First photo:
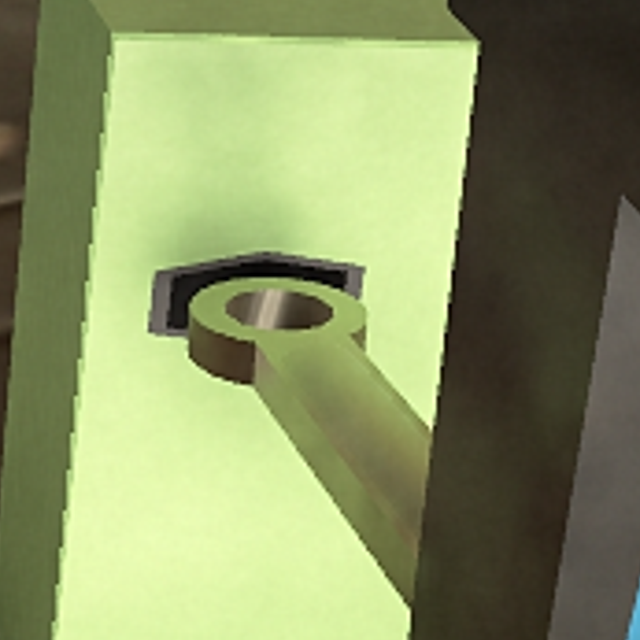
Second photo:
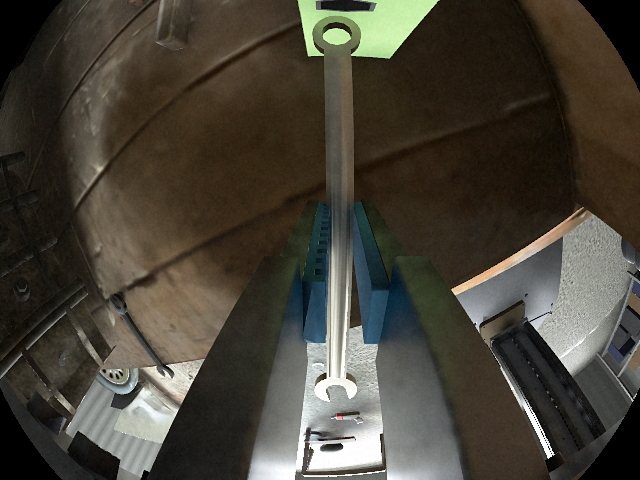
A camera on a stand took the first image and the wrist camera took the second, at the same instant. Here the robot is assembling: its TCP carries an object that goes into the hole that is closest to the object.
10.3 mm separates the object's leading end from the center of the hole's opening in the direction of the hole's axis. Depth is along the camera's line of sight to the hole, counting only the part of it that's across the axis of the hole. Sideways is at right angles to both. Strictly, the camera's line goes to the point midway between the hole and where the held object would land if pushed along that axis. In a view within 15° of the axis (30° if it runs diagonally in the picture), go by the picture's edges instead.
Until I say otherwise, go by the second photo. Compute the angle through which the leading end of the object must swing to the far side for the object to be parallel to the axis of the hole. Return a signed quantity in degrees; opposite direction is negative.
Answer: -6
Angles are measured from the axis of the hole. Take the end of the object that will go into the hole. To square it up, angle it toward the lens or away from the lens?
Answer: Toward the lens
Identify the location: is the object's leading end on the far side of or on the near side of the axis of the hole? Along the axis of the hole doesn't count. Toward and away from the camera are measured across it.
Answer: Near side
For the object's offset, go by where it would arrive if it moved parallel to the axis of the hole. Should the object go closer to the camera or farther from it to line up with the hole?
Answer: Farther
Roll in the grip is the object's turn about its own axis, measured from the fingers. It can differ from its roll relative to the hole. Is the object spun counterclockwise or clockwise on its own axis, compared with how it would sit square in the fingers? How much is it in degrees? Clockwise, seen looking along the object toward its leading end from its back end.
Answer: 1° clockwise
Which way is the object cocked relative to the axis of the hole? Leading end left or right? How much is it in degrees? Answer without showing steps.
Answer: 0°
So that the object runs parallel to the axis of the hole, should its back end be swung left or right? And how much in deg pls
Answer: 0°
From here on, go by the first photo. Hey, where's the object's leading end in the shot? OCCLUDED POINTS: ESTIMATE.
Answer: (252, 298)
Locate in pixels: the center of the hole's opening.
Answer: (258, 299)
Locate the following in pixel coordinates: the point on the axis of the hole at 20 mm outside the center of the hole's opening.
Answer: (319, 394)
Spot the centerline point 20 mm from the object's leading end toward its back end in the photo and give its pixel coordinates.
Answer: (317, 381)
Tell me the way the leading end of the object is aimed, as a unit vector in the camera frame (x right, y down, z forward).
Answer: [-0.38, -0.32, 0.87]
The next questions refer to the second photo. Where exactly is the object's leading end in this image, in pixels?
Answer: (335, 18)
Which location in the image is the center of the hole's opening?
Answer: (345, 5)
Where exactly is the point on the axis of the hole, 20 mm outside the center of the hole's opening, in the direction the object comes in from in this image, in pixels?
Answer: (348, 46)
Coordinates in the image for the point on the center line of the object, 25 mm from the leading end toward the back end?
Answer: (338, 75)
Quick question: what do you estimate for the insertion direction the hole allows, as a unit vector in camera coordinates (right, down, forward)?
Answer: [-0.03, -0.93, -0.37]
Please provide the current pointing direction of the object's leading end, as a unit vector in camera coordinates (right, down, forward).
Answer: [-0.01, -0.96, -0.28]
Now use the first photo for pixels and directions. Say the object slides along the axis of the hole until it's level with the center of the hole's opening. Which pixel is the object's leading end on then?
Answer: (223, 253)
